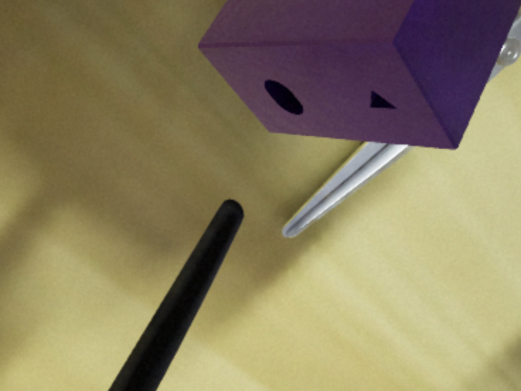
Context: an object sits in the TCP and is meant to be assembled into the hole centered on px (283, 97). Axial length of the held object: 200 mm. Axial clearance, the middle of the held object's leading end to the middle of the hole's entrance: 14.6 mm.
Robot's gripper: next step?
Shift the object 1.7 mm to the left and 6.3 mm toward the viewer. Then guide it straight in.
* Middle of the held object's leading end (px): (237, 202)
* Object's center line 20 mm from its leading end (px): (164, 332)
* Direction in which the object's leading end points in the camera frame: [0.47, -0.81, 0.36]
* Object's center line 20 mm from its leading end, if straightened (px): (164, 332)
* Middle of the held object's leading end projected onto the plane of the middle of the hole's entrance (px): (284, 120)
